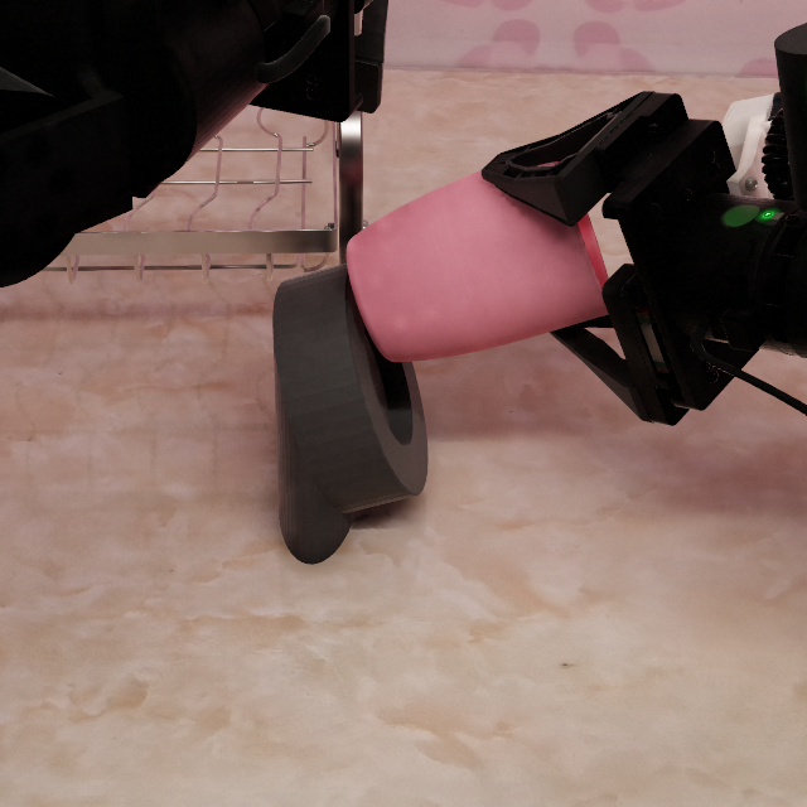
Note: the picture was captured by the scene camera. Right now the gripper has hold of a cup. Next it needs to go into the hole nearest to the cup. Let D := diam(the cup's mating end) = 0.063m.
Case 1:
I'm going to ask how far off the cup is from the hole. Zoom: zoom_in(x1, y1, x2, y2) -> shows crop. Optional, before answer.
zoom_in(260, 120, 730, 590)
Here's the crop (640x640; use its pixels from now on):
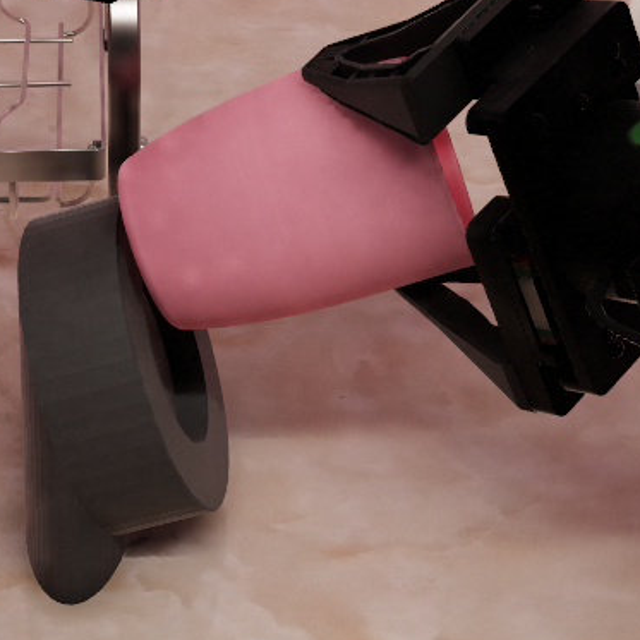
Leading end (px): (147, 248)
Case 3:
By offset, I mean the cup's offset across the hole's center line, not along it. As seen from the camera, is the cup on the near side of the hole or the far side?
near
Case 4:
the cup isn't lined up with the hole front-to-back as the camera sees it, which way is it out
forward, toward the camera
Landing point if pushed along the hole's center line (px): (136, 250)
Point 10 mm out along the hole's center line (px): (204, 343)
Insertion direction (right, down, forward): [-0.94, 0.24, 0.23]
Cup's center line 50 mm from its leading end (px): (290, 198)
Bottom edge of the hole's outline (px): (201, 443)
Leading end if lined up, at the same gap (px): (186, 347)
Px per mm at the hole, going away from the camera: 0.7
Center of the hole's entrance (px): (176, 350)
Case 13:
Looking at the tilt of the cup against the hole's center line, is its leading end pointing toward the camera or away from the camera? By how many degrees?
Toward, 2 deg
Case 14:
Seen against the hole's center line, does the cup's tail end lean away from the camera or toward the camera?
Away
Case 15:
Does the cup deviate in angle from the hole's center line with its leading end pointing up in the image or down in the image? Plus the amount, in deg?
Down, 4 deg
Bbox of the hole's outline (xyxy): [142, 256, 208, 443]
